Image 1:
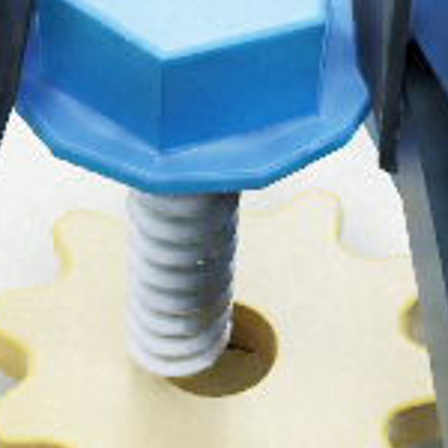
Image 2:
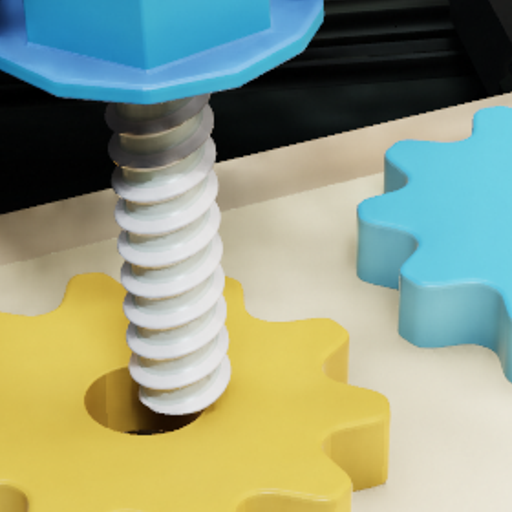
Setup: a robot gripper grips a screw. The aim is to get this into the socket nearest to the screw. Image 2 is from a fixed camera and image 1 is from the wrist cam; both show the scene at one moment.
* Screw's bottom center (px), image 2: (183, 390)
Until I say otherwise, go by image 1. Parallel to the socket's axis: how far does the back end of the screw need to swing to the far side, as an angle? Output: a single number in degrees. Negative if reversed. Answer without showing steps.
-1.0
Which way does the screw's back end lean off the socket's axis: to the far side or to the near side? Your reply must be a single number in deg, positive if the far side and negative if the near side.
1.0
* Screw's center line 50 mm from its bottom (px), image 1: (189, 23)
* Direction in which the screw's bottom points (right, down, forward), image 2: [0.09, 0.82, 0.57]
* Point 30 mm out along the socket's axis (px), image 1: (208, 181)
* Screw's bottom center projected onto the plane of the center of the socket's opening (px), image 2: (183, 396)
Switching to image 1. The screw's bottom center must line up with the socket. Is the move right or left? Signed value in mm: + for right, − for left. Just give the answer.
4.1
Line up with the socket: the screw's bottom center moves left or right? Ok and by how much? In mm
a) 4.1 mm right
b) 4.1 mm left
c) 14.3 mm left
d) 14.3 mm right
a
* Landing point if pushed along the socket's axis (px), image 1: (177, 345)
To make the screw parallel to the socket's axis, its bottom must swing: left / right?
Right
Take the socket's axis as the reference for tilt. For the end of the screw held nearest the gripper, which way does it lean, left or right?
right
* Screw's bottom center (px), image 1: (177, 341)
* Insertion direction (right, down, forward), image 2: [0.03, 0.84, 0.55]
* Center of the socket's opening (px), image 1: (215, 347)
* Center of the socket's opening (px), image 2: (145, 398)
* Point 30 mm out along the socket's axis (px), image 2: (140, 163)
